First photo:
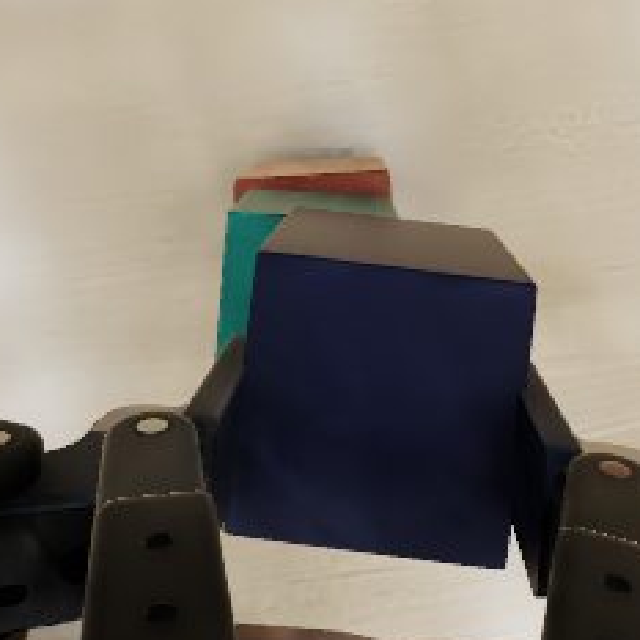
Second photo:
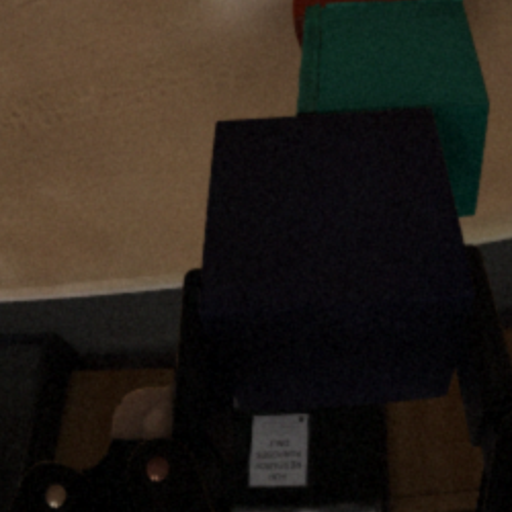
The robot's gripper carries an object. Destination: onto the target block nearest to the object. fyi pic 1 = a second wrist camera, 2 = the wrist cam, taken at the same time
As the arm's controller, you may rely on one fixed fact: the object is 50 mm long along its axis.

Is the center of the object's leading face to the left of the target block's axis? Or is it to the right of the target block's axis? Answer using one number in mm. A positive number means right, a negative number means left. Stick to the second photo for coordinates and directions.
-17
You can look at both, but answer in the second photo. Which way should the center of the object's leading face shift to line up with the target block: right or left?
right
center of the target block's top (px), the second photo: (394, 170)
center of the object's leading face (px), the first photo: (380, 317)
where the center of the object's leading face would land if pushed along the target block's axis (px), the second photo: (328, 172)
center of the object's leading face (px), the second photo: (328, 184)
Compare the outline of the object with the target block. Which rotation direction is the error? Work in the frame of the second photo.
Clockwise
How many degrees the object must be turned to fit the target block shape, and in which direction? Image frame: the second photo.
3° counterclockwise
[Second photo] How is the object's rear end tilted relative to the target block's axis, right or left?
right
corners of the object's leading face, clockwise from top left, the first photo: (292, 205), (492, 229), (469, 431), (268, 406)
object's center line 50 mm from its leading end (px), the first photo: (381, 408)
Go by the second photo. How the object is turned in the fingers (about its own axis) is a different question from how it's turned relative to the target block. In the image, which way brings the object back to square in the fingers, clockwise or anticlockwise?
anticlockwise
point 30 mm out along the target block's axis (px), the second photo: (402, 269)
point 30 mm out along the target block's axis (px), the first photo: (306, 349)
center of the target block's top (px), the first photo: (311, 306)
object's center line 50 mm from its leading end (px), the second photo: (340, 365)
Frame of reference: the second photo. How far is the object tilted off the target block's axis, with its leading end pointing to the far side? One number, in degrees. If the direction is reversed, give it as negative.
1
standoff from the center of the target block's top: 4 mm
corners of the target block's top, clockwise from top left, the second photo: (294, 112), (491, 101), (476, 217), (314, 226)
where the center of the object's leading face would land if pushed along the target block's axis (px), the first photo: (379, 312)
